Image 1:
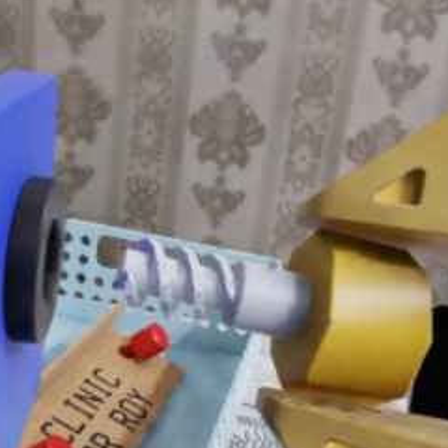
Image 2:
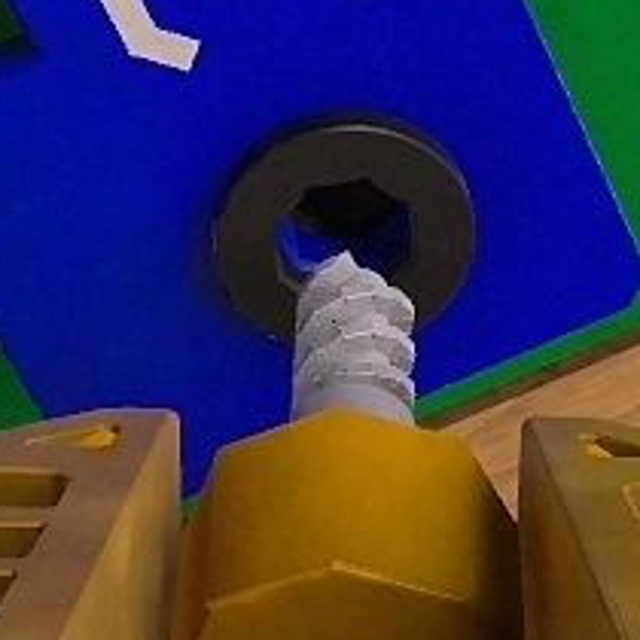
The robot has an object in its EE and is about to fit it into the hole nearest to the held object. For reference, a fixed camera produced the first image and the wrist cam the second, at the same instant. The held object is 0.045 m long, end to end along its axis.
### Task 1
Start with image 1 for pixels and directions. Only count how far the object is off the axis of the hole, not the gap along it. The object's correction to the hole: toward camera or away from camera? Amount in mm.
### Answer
Away from camera, 0.9 mm.

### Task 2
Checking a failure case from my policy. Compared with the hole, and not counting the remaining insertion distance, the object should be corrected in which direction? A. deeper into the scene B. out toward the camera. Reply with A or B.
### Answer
A

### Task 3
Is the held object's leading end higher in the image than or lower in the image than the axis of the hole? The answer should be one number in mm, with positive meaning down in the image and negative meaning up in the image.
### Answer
0.2

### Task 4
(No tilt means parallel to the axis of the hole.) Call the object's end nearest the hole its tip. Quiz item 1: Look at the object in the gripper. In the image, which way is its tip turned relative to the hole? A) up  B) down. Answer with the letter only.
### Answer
A

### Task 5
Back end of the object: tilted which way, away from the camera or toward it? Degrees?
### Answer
Away from the camera, 7.6°

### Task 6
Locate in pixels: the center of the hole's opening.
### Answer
(52, 260)

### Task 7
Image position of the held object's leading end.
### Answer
(120, 268)

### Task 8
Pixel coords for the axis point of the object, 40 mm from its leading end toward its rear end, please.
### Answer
(366, 322)

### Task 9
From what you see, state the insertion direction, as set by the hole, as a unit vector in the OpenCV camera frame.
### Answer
[-0.98, -0.11, -0.15]

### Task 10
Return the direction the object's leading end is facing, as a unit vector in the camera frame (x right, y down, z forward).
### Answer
[-0.94, -0.24, -0.26]

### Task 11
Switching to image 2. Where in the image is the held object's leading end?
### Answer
(355, 292)

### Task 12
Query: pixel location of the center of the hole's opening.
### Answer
(346, 244)

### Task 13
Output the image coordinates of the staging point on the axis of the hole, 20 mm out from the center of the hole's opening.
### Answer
(371, 366)

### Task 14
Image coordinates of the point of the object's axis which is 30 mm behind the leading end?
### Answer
(349, 543)

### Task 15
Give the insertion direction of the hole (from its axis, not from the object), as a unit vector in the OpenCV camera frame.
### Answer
[-0.10, -0.42, 0.90]

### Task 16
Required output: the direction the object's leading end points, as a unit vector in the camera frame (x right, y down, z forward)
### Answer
[0.02, -0.54, 0.84]

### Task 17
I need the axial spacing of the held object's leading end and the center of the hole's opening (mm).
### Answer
9.7 mm

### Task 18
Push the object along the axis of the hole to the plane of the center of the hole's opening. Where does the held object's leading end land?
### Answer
(343, 235)

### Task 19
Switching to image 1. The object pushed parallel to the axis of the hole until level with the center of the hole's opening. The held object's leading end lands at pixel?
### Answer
(51, 261)
